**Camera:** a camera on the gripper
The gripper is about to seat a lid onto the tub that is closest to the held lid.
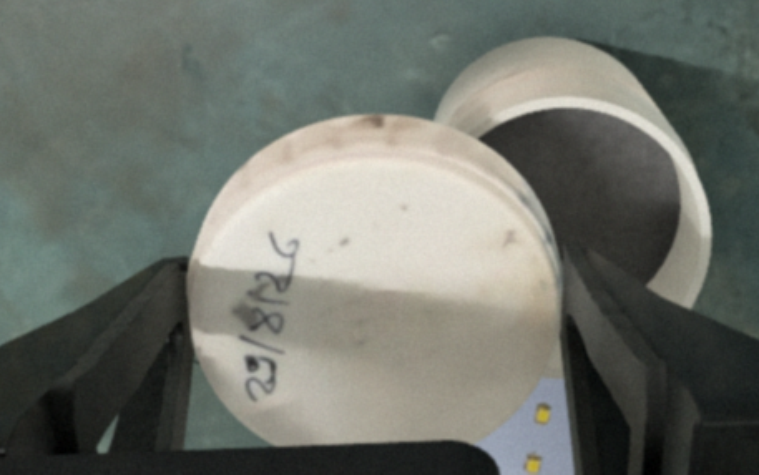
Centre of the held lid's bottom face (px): (378, 274)
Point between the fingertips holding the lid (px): (377, 280)
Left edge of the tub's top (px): (416, 238)
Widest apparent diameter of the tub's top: 294 px
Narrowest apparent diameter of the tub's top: 277 px
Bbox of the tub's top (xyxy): [417, 96, 709, 378]
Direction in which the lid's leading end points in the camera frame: [-0.07, -0.39, 0.92]
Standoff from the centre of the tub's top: 7.9 mm
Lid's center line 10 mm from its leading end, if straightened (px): (373, 295)
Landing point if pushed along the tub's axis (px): (381, 259)
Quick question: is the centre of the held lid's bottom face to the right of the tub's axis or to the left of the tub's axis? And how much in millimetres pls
32.9 mm left
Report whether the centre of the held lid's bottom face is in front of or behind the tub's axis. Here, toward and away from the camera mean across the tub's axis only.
Behind
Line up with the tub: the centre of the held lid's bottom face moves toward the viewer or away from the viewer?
Toward
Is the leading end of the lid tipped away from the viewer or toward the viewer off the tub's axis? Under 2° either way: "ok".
Toward
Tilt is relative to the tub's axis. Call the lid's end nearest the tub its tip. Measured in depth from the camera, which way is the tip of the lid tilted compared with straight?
Toward the camera
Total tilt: 13°
